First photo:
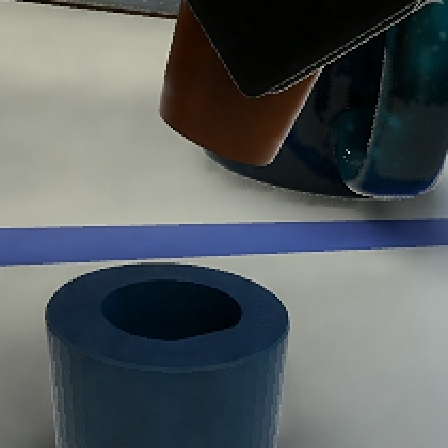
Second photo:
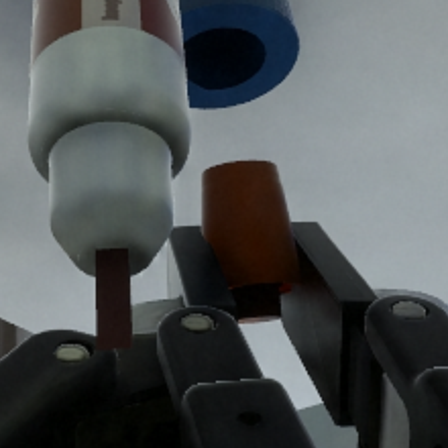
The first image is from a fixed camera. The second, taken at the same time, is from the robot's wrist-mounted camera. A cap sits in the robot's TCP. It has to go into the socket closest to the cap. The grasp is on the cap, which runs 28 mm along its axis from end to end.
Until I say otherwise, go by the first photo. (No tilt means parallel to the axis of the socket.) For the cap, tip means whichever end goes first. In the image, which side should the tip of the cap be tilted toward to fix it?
Right
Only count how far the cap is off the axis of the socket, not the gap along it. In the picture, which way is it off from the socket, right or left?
right
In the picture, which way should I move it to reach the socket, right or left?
left
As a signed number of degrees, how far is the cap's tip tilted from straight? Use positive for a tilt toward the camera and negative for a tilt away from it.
-5°
